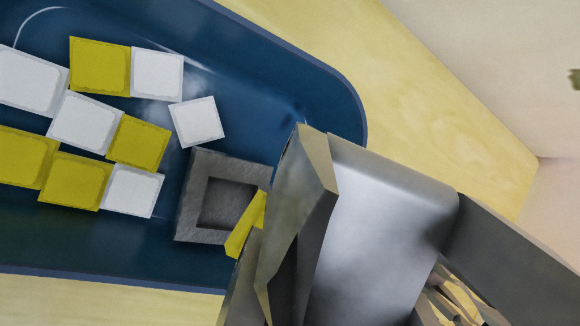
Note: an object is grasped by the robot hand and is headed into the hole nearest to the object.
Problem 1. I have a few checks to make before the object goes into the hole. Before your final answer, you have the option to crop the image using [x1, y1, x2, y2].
[150, 130, 340, 320]
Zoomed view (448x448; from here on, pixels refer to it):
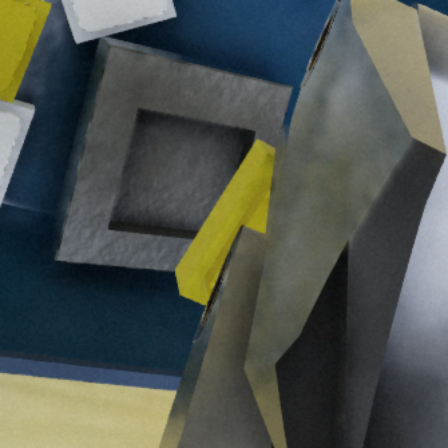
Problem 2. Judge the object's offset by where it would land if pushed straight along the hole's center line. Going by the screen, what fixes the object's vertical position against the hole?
Bring it lower
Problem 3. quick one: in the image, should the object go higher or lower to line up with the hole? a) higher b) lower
b
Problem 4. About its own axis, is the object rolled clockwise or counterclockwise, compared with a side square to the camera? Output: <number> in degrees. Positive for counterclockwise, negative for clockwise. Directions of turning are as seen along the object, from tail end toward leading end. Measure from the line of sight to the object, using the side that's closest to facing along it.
31
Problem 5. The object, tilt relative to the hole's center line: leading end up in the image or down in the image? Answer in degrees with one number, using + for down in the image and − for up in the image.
-4
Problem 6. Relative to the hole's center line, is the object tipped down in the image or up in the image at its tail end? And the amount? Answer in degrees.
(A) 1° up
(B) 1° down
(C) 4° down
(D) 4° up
C
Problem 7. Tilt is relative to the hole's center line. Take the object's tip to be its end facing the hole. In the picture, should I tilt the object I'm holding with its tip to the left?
Yes
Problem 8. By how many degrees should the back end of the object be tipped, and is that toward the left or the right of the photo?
5°, toward the right.
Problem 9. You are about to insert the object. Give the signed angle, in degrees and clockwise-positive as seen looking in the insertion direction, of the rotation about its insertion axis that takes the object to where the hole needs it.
-16°
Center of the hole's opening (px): (184, 178)
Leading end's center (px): (279, 234)
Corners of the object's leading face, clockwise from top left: (256, 137), (375, 202), (299, 323), (174, 270)
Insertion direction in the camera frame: [-0.40, -0.14, 0.90]
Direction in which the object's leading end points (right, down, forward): [-0.32, -0.22, 0.92]
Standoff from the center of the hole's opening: 67.7 mm
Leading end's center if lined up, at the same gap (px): (250, 271)
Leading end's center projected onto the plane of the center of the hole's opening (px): (204, 154)
